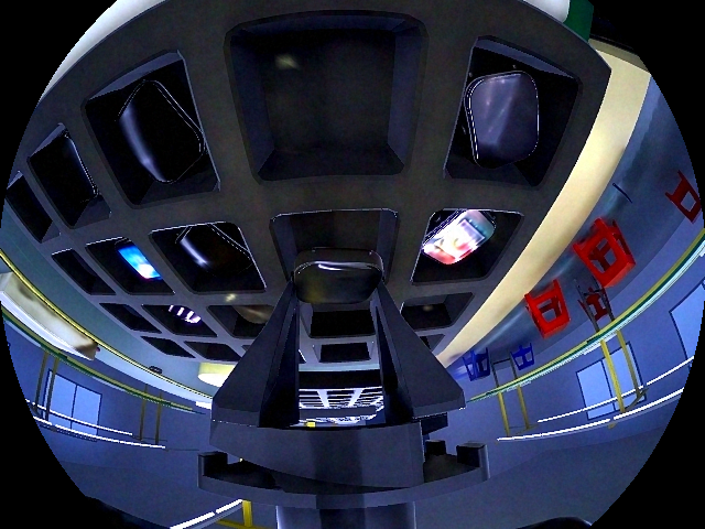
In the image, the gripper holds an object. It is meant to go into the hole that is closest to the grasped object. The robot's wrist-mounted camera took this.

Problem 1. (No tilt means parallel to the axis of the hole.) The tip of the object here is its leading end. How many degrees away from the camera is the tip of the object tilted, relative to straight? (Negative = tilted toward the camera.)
-10°
